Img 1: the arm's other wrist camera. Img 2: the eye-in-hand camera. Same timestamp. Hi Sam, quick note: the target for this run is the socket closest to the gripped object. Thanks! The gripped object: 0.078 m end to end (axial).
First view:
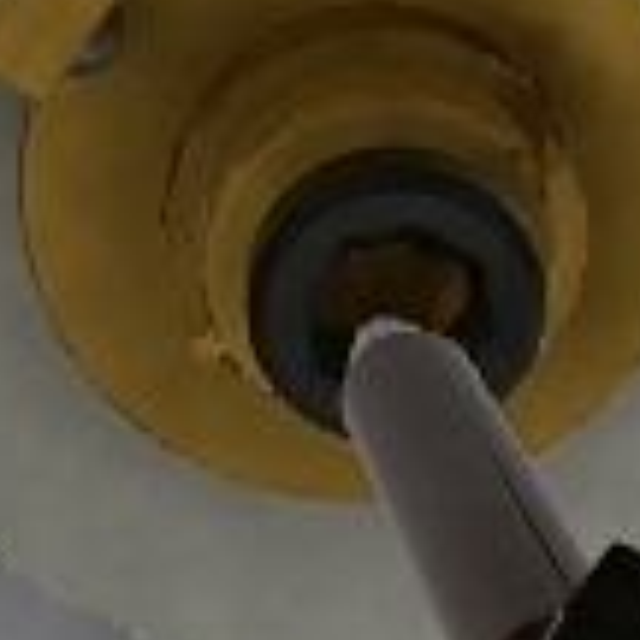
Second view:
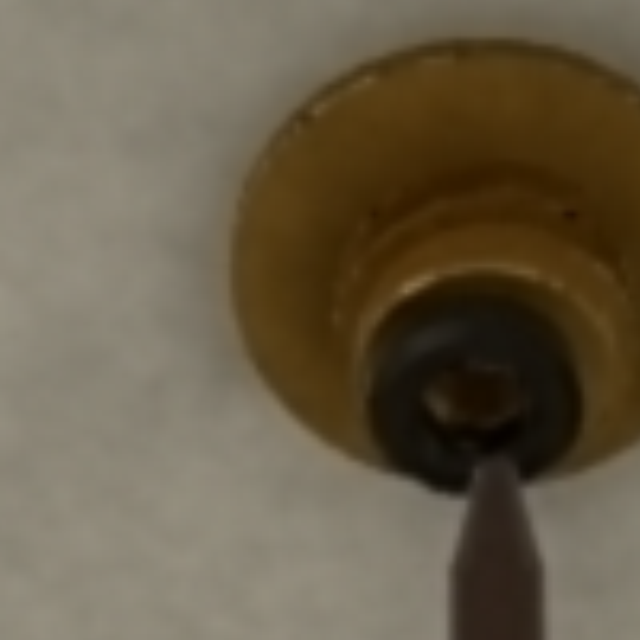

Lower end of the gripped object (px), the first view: (383, 345)
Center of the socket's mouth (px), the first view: (397, 315)
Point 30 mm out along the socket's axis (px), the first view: (437, 536)
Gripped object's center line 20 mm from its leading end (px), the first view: (435, 445)
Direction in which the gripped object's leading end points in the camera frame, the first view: [-0.16, -0.27, 0.95]
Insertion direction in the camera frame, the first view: [-0.09, -0.40, 0.91]
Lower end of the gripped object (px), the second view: (496, 471)
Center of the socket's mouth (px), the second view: (475, 420)
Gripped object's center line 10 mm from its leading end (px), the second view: (497, 565)
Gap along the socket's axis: 6.5 mm
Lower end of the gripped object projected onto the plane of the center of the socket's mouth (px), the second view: (494, 422)
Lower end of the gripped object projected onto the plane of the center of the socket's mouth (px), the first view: (376, 302)

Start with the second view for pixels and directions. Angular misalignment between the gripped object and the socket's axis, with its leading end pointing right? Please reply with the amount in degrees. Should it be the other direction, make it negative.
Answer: +0.7

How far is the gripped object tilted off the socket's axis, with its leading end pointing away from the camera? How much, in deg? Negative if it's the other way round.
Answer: -8.6
